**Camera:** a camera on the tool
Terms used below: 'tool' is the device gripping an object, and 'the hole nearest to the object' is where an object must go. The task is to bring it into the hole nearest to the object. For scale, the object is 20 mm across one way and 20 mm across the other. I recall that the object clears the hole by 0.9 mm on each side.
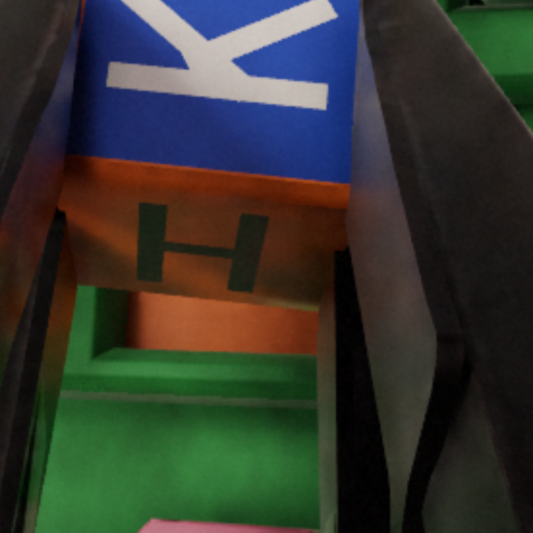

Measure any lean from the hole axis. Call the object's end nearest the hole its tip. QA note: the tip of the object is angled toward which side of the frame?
Left
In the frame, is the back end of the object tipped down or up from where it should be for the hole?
up
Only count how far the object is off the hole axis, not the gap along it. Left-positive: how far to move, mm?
2.0 mm
